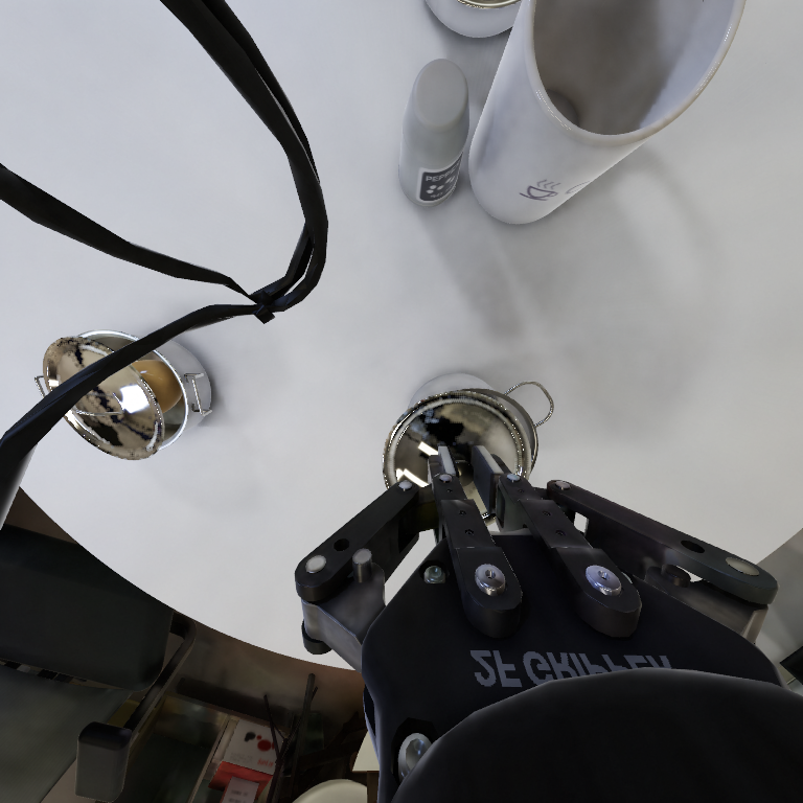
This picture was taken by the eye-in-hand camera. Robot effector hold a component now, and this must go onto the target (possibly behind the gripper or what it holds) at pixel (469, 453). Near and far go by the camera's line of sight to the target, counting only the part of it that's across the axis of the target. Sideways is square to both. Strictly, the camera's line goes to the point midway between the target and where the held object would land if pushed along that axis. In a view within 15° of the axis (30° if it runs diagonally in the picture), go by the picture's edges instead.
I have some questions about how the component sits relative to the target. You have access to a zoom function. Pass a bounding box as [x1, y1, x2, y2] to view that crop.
[290, 290, 610, 610]
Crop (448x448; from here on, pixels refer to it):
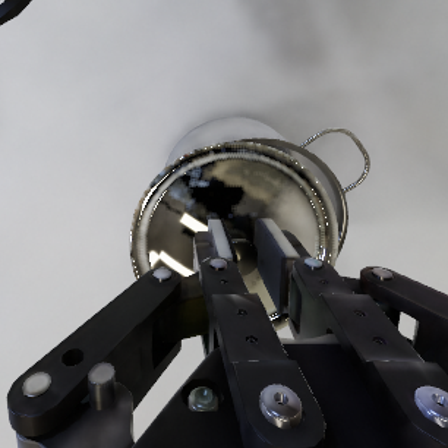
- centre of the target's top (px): (252, 229)
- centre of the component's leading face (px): (231, 243)
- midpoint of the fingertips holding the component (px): (237, 239)
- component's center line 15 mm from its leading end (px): (238, 256)
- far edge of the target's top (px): (282, 303)
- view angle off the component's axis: 24 deg
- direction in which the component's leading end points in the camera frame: [0.01, -0.14, 0.99]
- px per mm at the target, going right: 2.0
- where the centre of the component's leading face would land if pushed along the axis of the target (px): (228, 233)
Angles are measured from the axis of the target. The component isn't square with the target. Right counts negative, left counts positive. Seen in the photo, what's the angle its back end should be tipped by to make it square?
4°
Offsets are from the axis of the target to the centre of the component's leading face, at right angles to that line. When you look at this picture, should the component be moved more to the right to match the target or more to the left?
right
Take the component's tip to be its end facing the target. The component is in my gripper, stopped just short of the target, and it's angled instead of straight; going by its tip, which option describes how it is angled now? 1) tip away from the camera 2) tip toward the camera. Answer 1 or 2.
1
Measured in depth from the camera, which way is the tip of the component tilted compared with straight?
Away from the camera
